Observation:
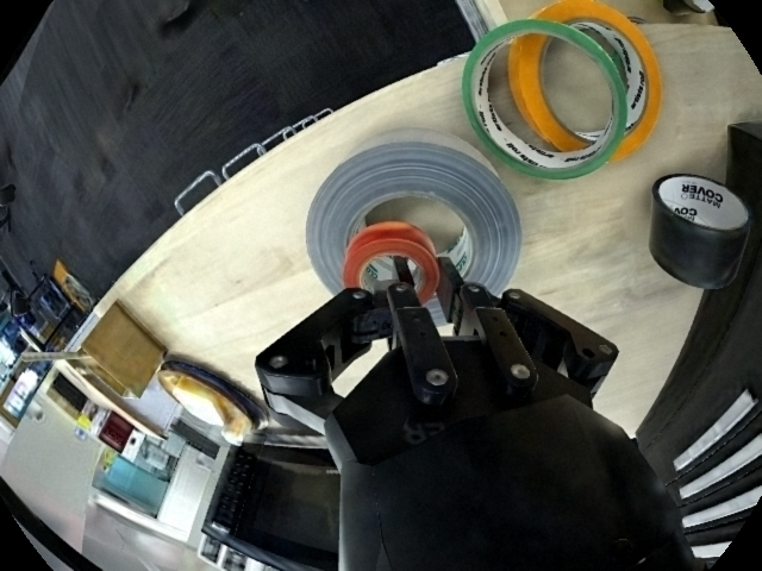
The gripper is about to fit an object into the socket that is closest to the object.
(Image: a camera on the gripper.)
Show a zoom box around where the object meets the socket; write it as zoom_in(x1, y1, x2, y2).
zoom_in(300, 80, 570, 350)
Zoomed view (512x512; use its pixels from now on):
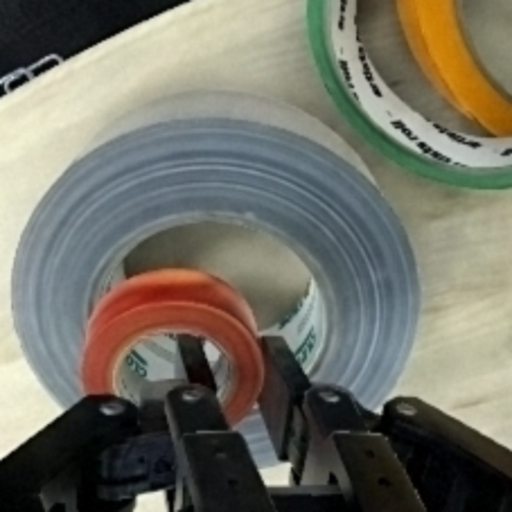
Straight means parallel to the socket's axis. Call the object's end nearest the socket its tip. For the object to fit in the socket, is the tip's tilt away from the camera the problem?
Yes
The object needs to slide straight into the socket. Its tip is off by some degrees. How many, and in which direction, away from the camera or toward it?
3 degrees, away from the camera.
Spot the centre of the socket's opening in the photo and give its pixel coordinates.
(211, 328)
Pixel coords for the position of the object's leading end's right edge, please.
(255, 348)
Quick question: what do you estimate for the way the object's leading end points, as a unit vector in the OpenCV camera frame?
[-0.02, -0.63, 0.78]
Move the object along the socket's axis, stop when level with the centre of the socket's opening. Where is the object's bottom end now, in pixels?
(175, 325)
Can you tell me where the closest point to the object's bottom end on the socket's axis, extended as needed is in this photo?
(209, 347)
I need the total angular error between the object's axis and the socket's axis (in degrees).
9
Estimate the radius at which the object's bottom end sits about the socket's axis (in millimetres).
11.8
